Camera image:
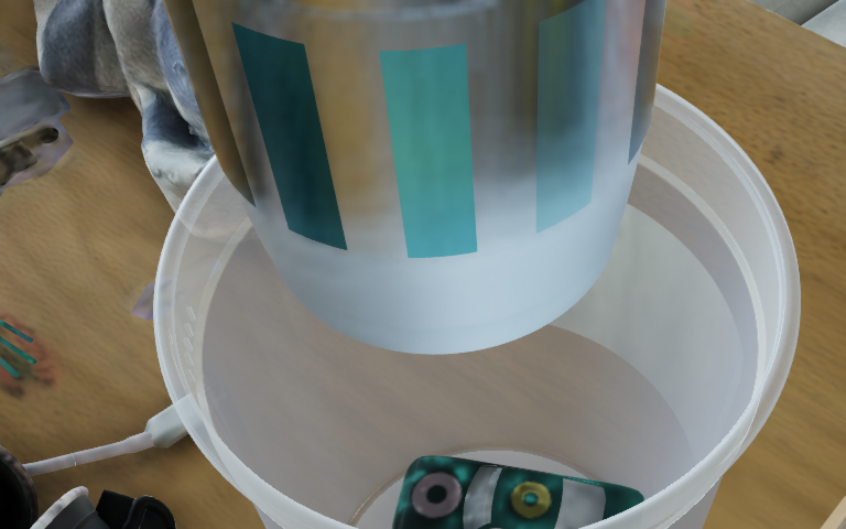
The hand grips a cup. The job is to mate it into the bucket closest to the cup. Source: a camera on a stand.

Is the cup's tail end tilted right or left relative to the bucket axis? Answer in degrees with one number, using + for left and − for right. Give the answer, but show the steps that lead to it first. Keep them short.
Bottom at (441, 214)
50 mm back along its center line: (424, 10)
If it were straight, that would be at (422, 13)
The difference has a component of 1.5 px right
At about 6.4 px/mm, that's 1.5 / 6.4 = 0.2 mm
Its tail end leans asin(0.2 / 50) = 0° that way
Answer: 0

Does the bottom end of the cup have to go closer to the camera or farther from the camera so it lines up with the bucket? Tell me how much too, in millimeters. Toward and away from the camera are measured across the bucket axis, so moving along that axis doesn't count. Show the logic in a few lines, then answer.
Bottom at (441, 214), bucket at (471, 265)
Gap along the axis ≈ 2.1 mm
Pushed straight in, it lands at (442, 221)
Its miss has a component of 46.3 px farther from the camera
Scale that way ≈ 4.34 px/mm
Offset = 46.3 / 4.34 = 10.7 mm
Answer: closer, 10.7 mm

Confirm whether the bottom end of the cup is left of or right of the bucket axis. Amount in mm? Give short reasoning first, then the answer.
Bottom at (441, 214), bucket at (471, 265)
Gap along the axis ≈ 2.1 mm
Pushed straight in, it lands at (442, 221)
Its miss has a component of 26.1 px left
Scale that way ≈ 5.49 px/mm
Offset = 26.1 / 5.49 = 4.8 mm
Answer: left, 4.8 mm

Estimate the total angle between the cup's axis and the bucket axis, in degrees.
1 degree
